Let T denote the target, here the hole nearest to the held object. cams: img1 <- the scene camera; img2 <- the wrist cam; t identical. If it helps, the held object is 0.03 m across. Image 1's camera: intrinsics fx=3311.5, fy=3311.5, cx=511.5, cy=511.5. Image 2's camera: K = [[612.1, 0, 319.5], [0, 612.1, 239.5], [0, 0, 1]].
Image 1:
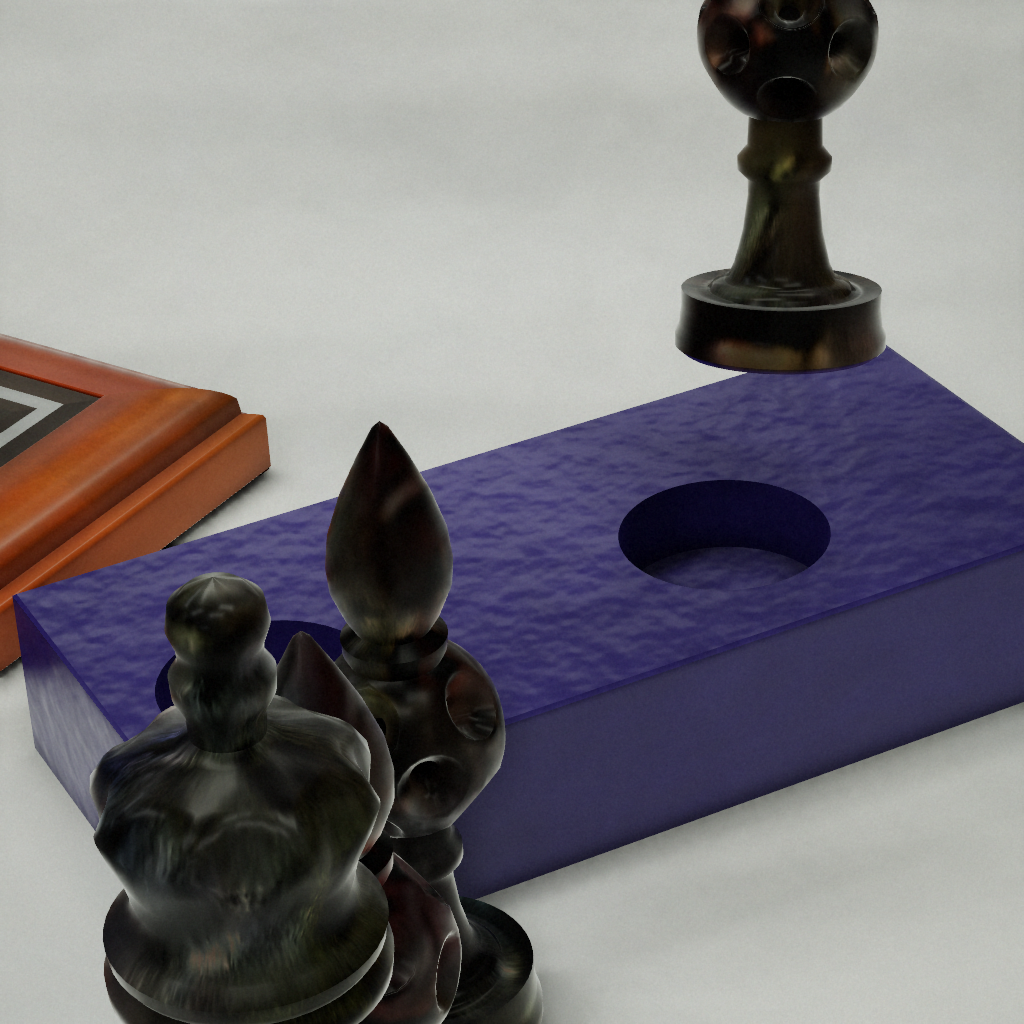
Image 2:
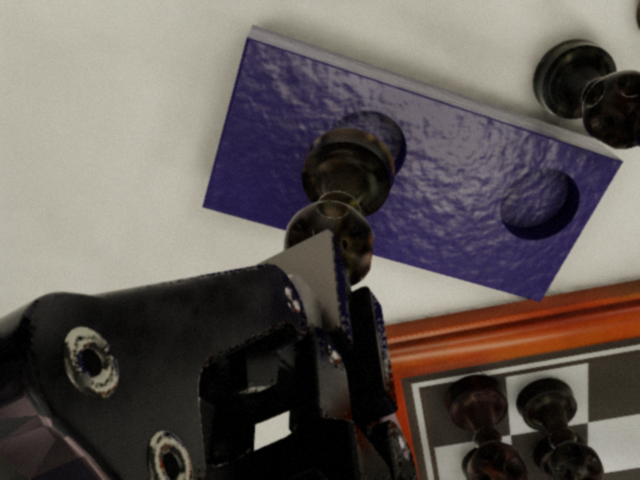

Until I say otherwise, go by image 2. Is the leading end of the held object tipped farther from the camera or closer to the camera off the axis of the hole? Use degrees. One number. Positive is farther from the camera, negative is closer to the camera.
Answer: -4

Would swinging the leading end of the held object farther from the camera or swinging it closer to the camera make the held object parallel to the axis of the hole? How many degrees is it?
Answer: farther, 4 degrees

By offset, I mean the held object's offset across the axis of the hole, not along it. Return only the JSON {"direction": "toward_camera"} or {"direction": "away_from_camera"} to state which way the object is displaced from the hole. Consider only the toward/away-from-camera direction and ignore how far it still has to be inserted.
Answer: {"direction": "toward_camera"}

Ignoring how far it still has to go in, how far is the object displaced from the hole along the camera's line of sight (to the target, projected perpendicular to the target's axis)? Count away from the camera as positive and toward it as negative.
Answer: -6.1 mm

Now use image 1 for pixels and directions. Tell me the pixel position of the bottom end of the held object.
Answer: (779, 351)

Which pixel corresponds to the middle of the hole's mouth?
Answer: (724, 533)

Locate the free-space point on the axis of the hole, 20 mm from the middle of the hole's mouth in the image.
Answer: (722, 414)

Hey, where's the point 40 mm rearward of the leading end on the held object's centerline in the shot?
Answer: (788, 73)

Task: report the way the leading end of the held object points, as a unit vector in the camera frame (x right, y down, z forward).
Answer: [-0.01, 0.95, 0.30]

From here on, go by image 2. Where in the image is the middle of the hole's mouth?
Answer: (364, 151)

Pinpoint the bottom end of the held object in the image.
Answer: (349, 168)

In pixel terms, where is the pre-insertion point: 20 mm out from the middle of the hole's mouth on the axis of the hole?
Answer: (369, 171)

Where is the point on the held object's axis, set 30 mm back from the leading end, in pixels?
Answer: (334, 217)

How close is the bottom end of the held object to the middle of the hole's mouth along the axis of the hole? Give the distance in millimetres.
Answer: 28.7 mm

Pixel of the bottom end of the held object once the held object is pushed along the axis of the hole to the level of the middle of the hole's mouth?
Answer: (344, 140)

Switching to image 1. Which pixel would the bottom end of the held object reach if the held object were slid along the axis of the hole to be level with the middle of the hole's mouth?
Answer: (781, 522)

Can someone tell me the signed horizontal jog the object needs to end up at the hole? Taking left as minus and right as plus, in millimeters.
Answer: -8.4 mm

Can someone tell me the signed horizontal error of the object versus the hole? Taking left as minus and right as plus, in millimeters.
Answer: +8.4 mm
